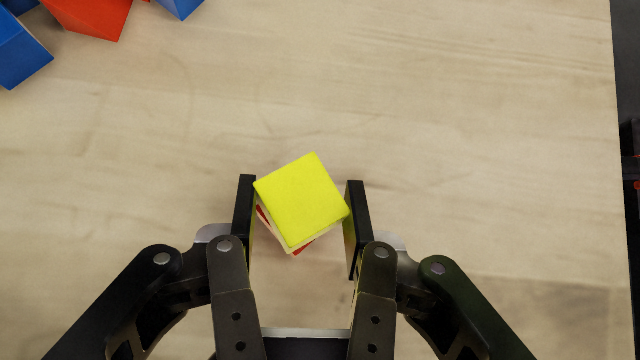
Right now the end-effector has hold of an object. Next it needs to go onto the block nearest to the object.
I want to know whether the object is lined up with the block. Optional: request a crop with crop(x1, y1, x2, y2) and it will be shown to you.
crop(220, 110, 400, 290)
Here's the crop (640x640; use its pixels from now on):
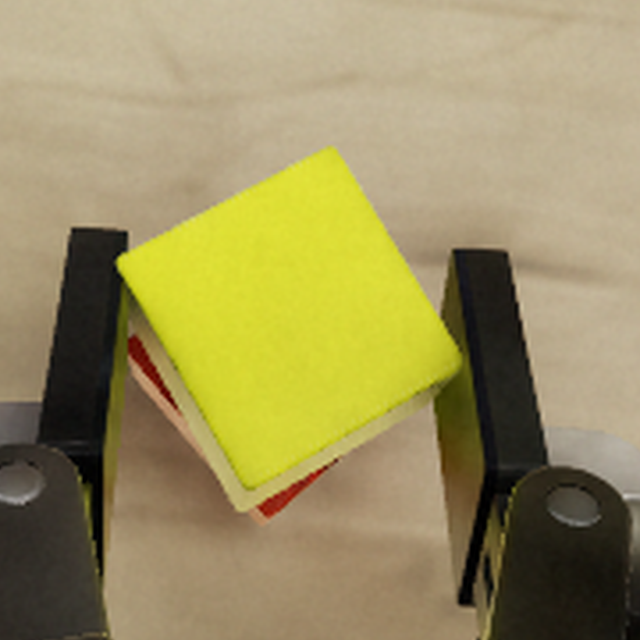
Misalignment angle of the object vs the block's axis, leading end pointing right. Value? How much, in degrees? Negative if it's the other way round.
0
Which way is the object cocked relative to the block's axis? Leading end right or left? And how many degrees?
0°
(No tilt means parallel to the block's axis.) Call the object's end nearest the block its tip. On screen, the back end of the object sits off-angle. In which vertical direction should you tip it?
Down
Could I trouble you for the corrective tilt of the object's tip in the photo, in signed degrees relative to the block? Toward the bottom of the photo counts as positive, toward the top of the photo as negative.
-2°
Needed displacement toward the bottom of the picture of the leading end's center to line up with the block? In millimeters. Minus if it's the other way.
-0.2
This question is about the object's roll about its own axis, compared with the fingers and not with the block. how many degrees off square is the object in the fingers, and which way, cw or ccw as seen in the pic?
32° ccw
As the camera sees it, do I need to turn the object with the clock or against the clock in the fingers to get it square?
with
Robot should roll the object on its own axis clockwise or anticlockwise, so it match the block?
anticlockwise
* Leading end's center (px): (277,359)
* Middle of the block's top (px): (280,359)
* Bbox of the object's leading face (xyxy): [124, 211, 430, 515]
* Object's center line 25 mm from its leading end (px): (289,319)
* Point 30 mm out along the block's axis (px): (293,320)
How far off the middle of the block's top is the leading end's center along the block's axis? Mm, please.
Hard to tell from nearly end-on: about 0 to 14 mm. A side view would settle it.
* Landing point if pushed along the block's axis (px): (277,360)
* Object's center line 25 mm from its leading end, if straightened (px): (288,328)
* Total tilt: 2°
